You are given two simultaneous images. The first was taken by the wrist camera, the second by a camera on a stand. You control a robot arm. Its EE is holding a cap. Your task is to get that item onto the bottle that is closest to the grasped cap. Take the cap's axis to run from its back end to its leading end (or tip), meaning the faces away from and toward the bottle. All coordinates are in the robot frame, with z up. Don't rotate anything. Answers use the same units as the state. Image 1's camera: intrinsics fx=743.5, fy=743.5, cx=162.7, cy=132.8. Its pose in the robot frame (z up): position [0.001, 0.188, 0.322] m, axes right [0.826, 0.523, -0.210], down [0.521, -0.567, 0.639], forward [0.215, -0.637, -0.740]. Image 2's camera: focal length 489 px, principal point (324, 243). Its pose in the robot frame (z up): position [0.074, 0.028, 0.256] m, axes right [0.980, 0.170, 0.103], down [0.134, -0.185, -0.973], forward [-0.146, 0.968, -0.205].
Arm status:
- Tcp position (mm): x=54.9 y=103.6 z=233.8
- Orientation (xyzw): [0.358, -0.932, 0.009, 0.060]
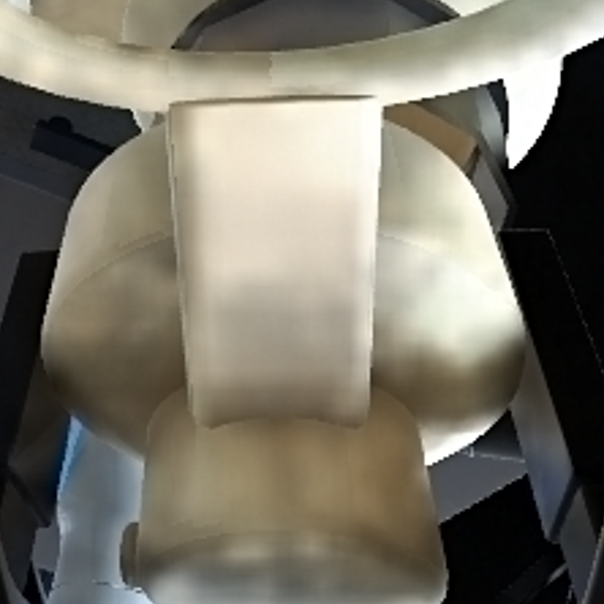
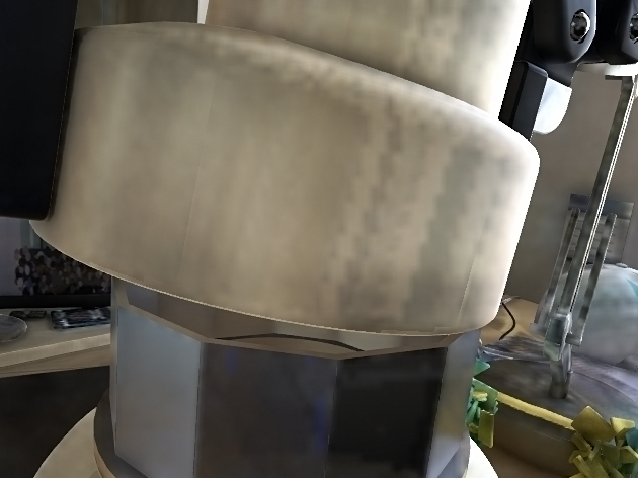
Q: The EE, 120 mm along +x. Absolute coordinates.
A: x=174.9 y=103.6 z=233.8
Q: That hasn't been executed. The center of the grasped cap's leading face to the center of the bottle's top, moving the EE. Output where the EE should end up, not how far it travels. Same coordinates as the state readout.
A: x=57.9 y=111.2 z=227.8
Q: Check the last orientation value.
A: [0.358, -0.932, 0.009, 0.060]
